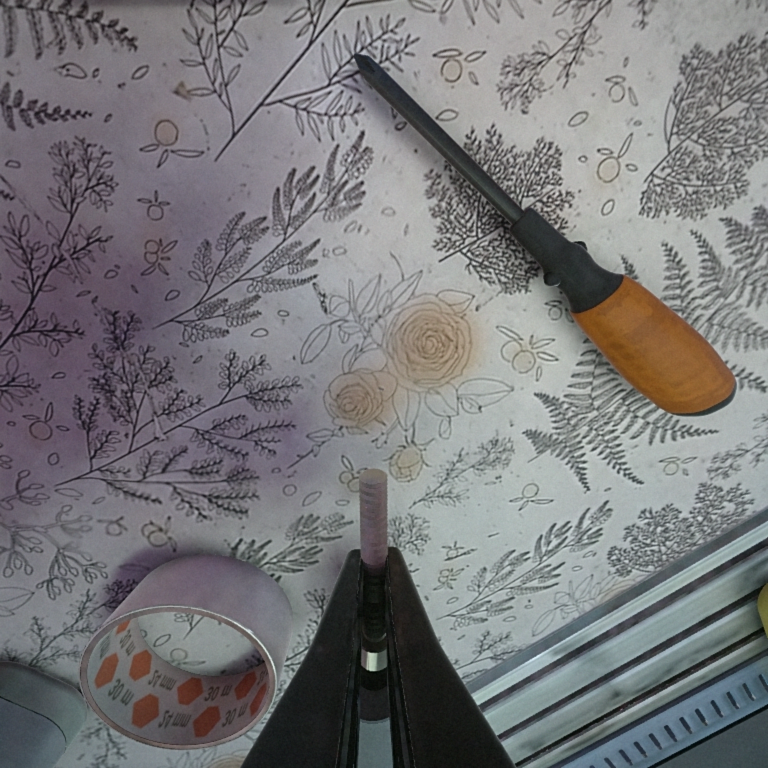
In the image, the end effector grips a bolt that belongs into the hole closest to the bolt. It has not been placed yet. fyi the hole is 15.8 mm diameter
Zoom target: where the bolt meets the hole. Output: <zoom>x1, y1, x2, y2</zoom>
<zoom>220, 438, 550, 768</zoom>
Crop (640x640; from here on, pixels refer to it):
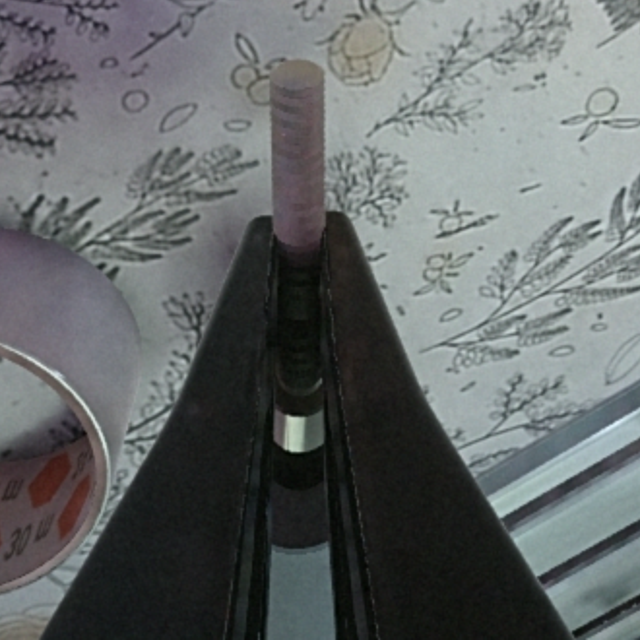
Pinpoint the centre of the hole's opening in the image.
[300, 434]
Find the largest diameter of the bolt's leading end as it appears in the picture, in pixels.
90
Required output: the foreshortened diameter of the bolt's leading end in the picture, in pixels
77
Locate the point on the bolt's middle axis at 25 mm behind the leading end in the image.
[299, 285]
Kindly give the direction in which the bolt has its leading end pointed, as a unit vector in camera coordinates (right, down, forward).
[0.00, 0.98, 0.20]
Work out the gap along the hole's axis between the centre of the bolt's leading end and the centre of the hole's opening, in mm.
14.5
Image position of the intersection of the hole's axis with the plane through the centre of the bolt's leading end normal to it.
[297, 372]
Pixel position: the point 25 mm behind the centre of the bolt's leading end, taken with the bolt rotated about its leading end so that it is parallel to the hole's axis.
[295, 285]
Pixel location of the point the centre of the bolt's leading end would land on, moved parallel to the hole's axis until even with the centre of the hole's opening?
[304, 471]
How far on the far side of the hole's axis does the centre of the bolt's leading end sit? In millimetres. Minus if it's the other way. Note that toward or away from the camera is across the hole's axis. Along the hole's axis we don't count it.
-5.5
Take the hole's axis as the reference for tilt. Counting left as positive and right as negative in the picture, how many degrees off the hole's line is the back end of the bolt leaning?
-2°
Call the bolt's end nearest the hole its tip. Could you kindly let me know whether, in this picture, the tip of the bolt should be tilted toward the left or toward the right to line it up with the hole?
The tip should be tilted toward the right.
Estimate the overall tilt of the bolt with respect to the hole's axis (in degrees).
2
